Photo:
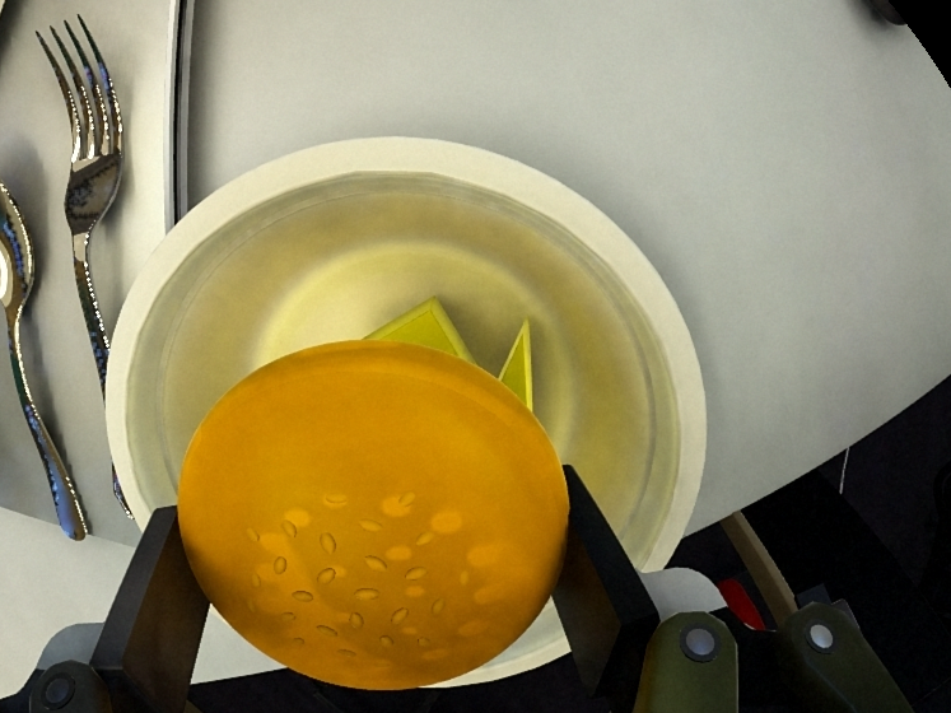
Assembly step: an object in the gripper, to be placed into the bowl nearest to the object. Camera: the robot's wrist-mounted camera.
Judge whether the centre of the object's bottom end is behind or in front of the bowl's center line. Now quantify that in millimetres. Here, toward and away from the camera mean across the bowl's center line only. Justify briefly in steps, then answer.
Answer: Leading end at [368, 528], bowl at [381, 495]
Gap along the axis ≈ 25.0 mm
Pushed straight in, it lands at [388, 460]
Its miss has a component of 35.9 px toward the viewer
Scale that way ≈ 3.68 px/mm
Offset = 35.9 / 3.68 = 9.8 mm
So: 9.8 mm in front
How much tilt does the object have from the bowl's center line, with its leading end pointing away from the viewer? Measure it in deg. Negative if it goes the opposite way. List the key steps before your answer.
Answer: Leading end at [368, 528]
10 mm back along its center line: [358, 560]
If it were straight, that would be at [357, 564]
The difference has a component of 4.4 px toward the viewer
At about 4.44 px/mm, that's 4.4 / 4.44 = 1.0 mm
Its rear end leans asin(1.0 / 10) = 6° that way, so its leading end points away from the viewer
So: +6
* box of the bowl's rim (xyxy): [126, 177, 675, 674]
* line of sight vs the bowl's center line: 35 degrees
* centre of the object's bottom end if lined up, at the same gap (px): [360, 566]
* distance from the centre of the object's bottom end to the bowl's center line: 9.8 mm
